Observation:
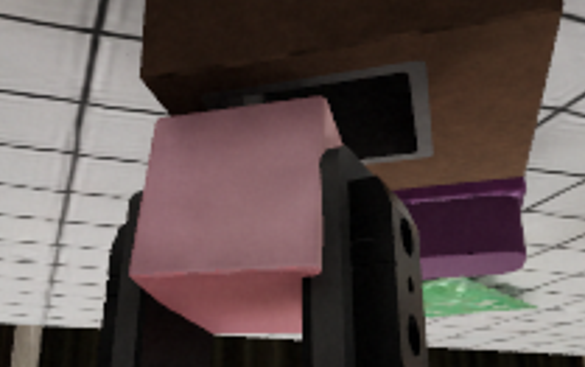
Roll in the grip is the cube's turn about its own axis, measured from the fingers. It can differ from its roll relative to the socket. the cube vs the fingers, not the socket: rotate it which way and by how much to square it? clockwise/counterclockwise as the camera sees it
counterclockwise, 11°

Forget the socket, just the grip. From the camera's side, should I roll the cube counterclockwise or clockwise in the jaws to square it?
counterclockwise

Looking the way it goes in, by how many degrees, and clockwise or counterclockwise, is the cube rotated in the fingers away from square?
It's rotated 11° clockwise away from square.

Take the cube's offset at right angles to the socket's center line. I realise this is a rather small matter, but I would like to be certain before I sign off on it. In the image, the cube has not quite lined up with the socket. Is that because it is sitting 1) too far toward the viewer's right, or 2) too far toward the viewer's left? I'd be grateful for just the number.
2

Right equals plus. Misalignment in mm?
-12.7 mm

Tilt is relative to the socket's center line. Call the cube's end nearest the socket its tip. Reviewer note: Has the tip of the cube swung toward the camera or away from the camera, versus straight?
The tip has swung 7° away from the camera.

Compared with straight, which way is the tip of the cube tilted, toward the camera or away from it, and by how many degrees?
Away from the camera, 7°

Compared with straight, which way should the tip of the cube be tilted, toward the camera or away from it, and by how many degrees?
Toward the camera, 7°

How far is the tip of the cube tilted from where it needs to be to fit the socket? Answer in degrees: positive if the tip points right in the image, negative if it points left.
+4°

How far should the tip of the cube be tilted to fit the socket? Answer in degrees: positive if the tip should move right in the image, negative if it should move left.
-4°

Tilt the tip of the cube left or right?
Left
